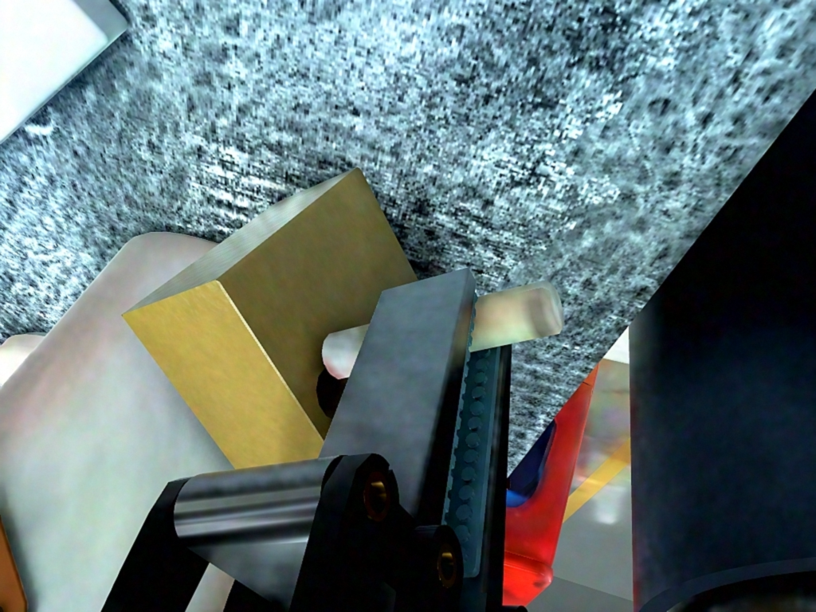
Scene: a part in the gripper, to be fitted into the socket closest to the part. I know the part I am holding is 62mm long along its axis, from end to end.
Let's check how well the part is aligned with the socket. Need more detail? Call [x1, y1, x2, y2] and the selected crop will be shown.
[220, 240, 440, 460]
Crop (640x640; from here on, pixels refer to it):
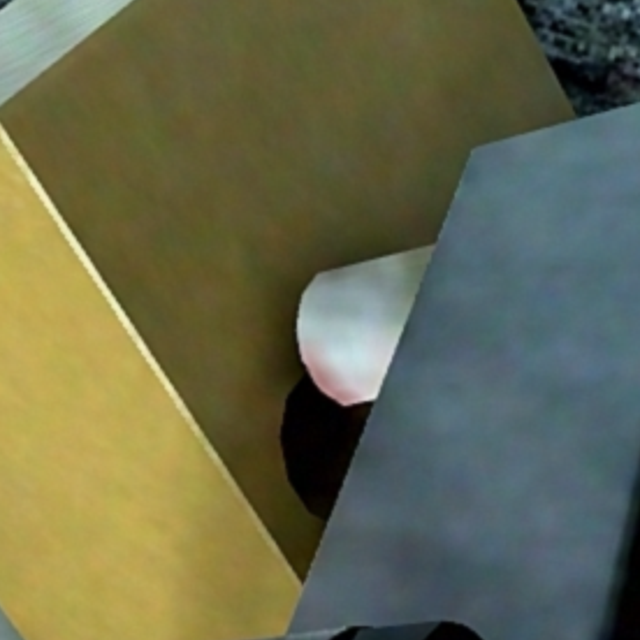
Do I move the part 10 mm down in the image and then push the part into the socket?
No. Swing the part's back end 5° towards the camera, pivoting on its leading end. Then make that move, and push it straight in.
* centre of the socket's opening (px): (335, 445)
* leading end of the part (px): (330, 340)
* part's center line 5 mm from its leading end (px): (374, 330)
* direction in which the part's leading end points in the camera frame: [-0.87, 0.22, 0.45]
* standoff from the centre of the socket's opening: 2 mm
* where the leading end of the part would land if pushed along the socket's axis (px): (313, 343)
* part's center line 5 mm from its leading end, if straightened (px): (371, 330)
